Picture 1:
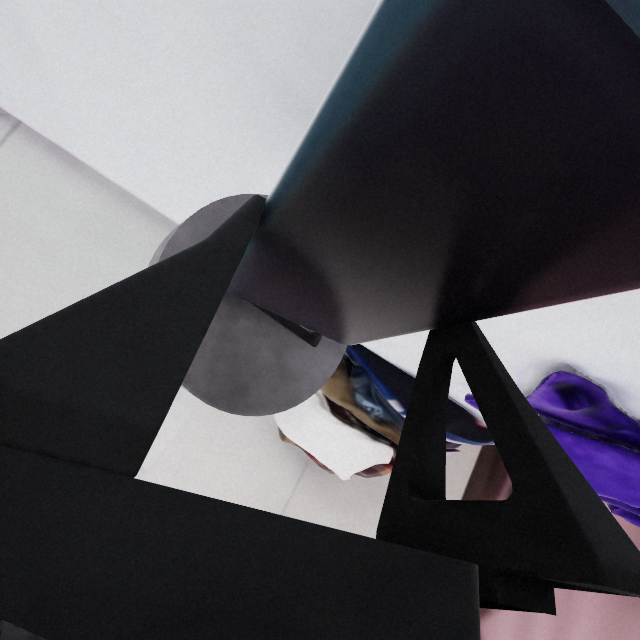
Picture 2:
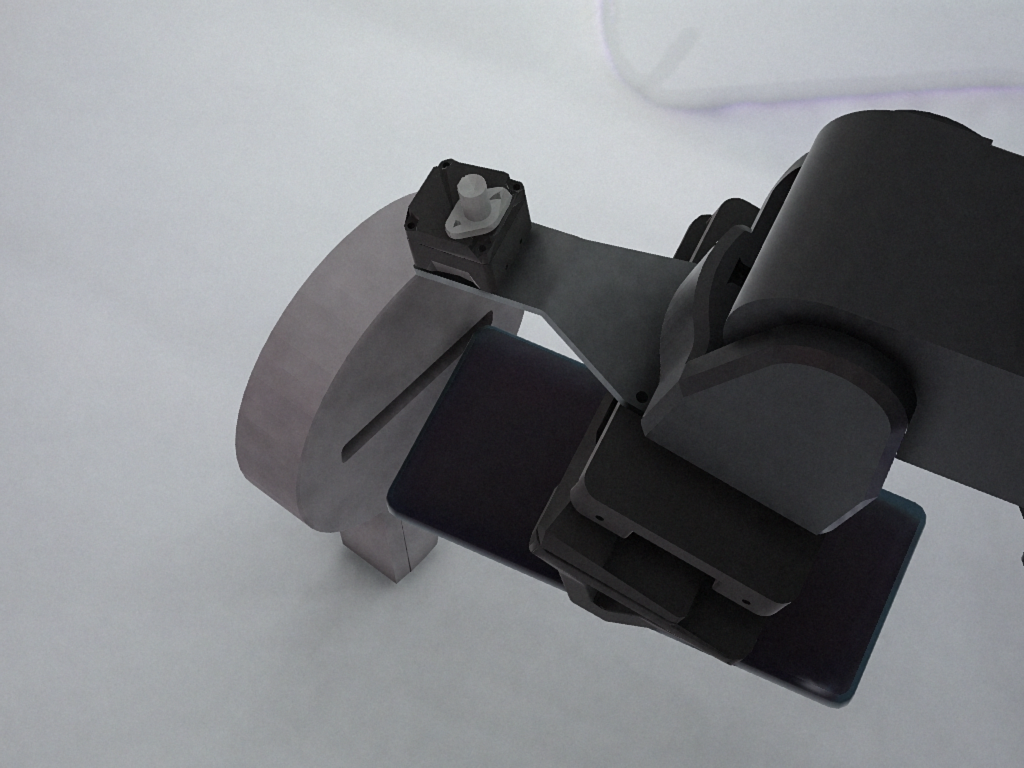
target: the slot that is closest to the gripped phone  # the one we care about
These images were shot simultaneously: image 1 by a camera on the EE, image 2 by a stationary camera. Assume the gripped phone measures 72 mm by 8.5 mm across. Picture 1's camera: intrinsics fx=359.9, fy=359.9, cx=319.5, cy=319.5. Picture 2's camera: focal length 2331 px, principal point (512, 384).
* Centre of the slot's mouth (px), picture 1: (270, 306)
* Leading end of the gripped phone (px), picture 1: (288, 312)
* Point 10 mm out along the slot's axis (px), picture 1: (280, 306)
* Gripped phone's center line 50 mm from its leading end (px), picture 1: (331, 288)
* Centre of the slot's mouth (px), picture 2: (418, 385)
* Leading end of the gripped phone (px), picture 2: (431, 413)
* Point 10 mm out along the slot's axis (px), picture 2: (442, 402)
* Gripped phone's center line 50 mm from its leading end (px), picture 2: (576, 475)
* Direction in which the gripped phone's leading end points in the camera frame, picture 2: [-0.91, -0.38, 0.18]
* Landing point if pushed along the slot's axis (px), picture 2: (406, 396)
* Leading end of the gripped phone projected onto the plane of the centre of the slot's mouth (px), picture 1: (279, 312)
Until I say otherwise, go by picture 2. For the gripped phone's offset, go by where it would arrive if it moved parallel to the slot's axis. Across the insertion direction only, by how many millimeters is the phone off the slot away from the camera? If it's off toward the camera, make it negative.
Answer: -2.7 mm
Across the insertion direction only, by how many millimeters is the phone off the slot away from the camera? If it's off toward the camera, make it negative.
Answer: -2.7 mm
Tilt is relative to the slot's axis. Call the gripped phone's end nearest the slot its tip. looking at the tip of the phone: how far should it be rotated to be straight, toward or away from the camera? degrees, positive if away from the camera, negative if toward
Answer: +9.9°
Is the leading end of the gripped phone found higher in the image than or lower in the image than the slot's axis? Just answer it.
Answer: Lower
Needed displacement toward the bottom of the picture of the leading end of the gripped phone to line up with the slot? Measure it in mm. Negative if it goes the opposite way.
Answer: -5.1
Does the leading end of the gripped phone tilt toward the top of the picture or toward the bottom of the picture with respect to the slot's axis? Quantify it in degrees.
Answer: Down, 11.8°
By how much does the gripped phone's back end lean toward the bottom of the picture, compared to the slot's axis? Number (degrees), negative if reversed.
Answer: -11.8
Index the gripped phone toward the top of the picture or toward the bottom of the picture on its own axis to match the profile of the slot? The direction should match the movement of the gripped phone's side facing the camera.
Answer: Up
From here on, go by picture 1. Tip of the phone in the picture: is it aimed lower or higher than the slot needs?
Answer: lower
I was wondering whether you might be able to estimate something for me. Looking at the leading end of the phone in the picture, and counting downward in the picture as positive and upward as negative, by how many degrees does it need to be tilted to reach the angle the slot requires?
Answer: -10.5°
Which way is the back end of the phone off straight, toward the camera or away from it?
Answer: Toward the camera, by 11.3°.
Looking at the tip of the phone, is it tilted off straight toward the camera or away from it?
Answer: Away
